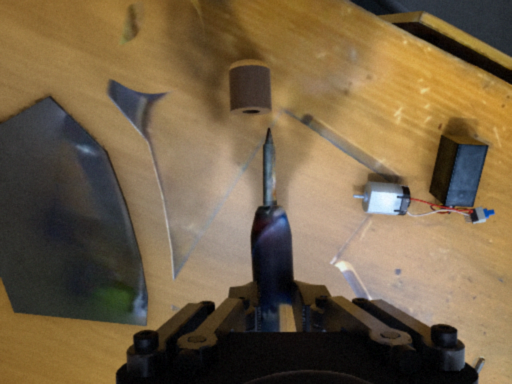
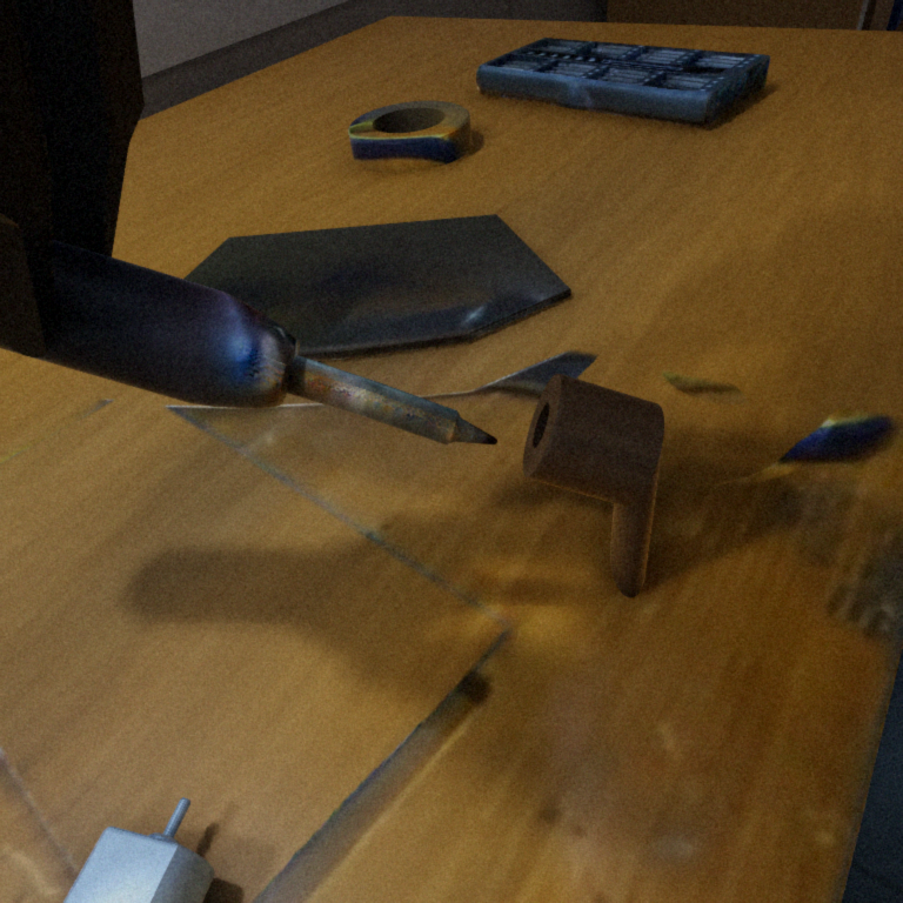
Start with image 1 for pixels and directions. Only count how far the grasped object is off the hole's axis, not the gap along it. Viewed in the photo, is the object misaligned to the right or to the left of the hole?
Right
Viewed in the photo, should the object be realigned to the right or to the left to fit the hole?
Left
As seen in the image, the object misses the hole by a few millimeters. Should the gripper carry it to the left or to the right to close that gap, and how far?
To the left, 8.9 mm
